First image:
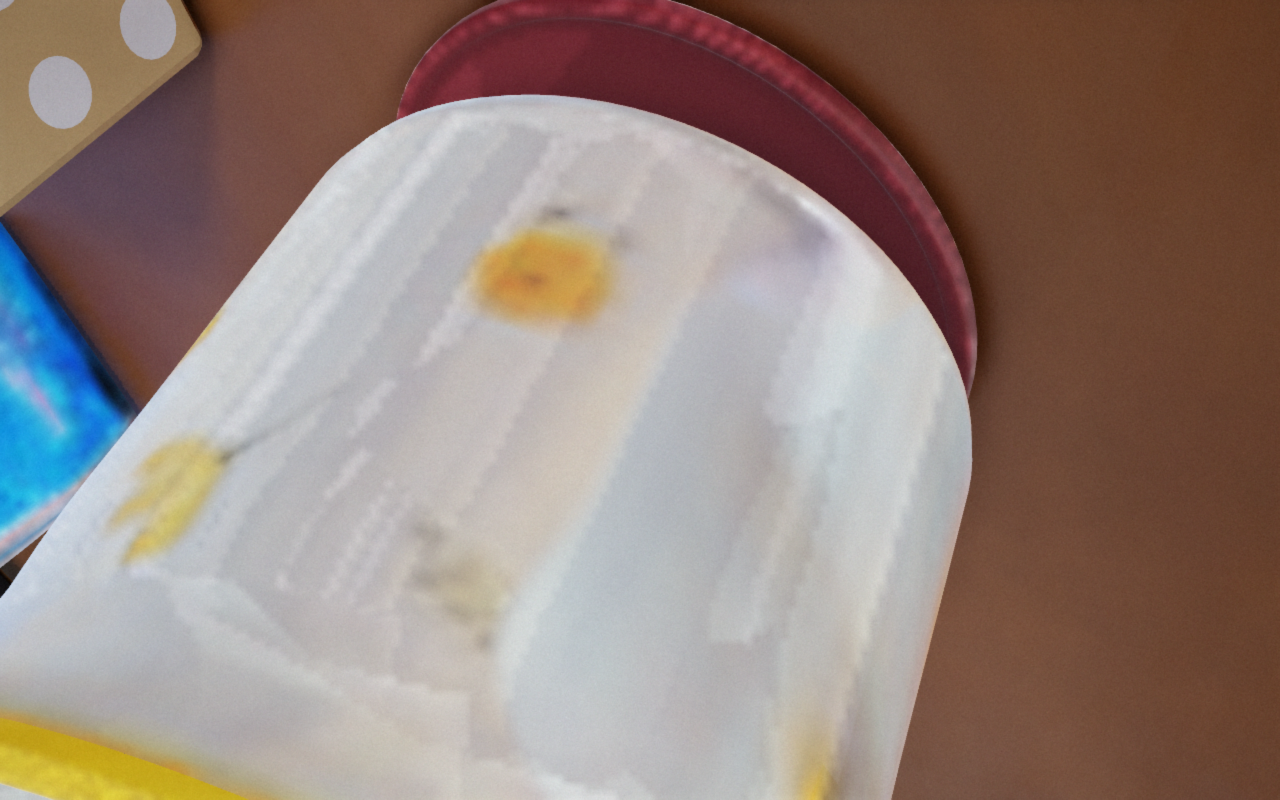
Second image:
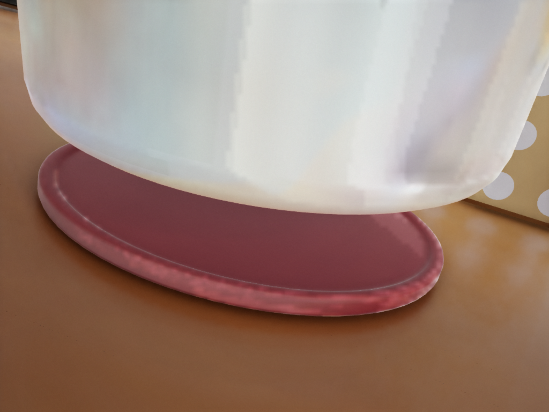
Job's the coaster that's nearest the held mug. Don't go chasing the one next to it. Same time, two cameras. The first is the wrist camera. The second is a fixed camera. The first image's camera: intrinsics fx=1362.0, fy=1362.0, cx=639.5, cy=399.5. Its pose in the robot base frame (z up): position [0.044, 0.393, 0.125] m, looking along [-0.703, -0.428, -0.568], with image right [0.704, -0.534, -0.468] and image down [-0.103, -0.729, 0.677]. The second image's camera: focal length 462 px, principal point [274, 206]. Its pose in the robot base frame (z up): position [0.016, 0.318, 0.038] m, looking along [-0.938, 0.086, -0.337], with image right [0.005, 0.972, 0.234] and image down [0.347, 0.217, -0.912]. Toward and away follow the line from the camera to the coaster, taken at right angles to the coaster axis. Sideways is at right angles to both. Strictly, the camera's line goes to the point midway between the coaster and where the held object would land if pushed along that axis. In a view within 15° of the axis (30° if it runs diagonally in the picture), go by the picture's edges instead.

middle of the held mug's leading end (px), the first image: [630, 368]
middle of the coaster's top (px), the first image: [659, 288]
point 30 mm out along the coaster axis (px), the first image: [551, 436]
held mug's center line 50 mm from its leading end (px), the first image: [470, 697]
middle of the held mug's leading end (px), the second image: [272, 118]
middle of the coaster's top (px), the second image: [252, 189]
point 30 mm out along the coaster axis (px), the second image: [283, 59]
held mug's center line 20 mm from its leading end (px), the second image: [287, 15]
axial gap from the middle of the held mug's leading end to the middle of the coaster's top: 18.3 mm
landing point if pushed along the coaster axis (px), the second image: [252, 199]
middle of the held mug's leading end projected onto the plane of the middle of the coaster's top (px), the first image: [693, 279]
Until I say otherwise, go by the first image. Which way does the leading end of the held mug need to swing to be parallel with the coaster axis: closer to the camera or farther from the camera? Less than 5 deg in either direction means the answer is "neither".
neither
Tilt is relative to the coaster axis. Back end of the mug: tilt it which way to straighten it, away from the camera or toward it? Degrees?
Away from the camera, 4°
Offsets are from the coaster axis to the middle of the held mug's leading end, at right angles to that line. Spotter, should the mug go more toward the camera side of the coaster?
No
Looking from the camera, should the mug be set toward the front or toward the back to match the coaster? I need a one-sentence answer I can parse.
It should be set toward the back.
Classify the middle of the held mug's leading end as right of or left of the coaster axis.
right
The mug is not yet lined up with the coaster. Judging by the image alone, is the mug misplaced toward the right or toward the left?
Toward the right
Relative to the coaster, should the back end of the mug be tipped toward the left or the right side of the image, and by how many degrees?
Toward the left side, 7 degrees
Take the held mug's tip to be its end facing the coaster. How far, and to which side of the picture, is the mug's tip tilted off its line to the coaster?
7° to the left
